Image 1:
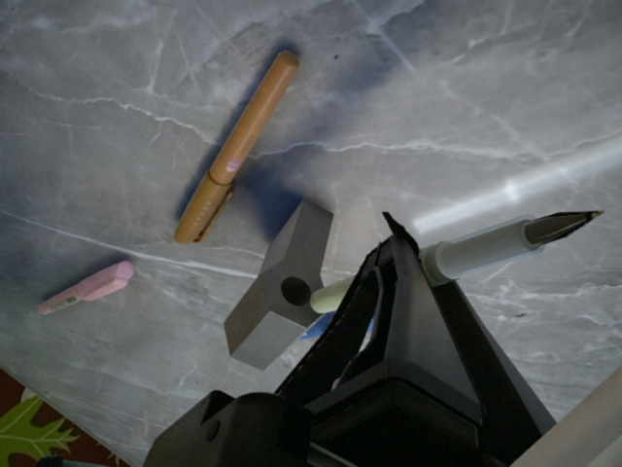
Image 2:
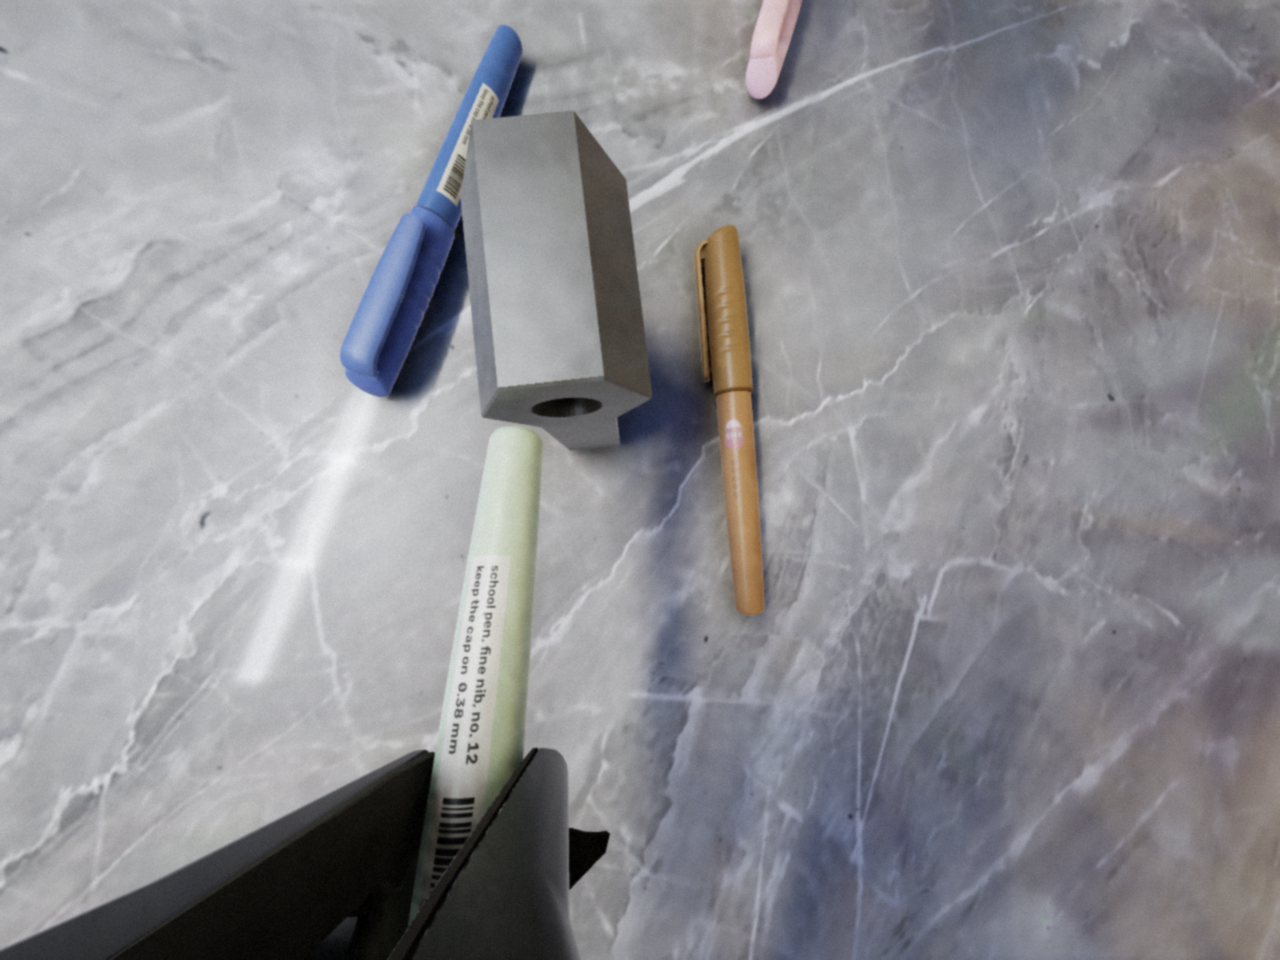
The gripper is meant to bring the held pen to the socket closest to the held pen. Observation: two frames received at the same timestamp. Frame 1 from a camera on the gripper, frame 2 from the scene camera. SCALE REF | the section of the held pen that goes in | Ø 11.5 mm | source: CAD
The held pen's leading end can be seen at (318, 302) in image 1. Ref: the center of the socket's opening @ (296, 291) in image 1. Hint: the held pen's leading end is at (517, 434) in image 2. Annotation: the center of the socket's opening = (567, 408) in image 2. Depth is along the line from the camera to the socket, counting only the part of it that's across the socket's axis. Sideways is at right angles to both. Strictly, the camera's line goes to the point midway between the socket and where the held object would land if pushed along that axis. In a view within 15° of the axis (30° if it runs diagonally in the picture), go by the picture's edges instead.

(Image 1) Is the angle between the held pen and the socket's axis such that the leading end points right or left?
Left
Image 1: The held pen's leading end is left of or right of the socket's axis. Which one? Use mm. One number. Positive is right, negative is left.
10.2
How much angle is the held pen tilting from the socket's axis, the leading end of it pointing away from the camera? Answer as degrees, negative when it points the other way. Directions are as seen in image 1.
15
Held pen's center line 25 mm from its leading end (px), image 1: (348, 292)
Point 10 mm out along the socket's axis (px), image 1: (306, 279)
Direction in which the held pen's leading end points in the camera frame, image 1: [-0.45, 0.26, 0.85]
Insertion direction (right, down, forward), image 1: [-0.45, 0.56, 0.70]
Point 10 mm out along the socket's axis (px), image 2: (572, 456)
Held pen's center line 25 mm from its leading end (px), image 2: (502, 566)
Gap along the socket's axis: 5.0 mm
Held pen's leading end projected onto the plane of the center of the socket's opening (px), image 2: (515, 408)
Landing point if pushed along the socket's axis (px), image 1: (313, 307)
